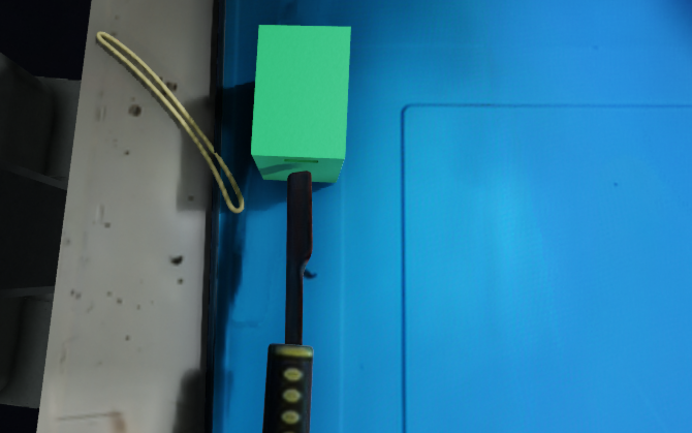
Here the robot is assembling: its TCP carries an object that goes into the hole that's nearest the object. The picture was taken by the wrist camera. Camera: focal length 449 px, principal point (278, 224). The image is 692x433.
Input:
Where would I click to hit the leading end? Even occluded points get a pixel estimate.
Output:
(300, 170)
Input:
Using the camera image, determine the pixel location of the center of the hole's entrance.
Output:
(300, 161)
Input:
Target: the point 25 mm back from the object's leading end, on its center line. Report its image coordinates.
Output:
(295, 265)
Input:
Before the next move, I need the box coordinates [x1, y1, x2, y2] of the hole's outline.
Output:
[283, 159, 318, 162]
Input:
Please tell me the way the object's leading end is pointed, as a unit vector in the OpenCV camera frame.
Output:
[0.06, -0.97, 0.22]
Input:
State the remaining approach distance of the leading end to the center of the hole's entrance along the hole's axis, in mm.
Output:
2 mm
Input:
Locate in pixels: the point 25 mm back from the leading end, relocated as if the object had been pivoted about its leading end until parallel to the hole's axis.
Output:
(295, 265)
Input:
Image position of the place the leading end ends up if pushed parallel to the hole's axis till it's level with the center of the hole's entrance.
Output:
(300, 162)
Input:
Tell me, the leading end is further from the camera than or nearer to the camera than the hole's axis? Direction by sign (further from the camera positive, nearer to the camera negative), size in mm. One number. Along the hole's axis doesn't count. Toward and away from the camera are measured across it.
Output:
+2
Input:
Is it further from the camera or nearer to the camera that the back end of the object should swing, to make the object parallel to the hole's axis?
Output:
Further
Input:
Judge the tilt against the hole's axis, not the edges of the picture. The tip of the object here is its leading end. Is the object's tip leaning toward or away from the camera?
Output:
It's leaning away from the camera.
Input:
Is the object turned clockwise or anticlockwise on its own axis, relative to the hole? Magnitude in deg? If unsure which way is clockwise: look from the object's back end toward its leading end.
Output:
2.6 degrees clockwise
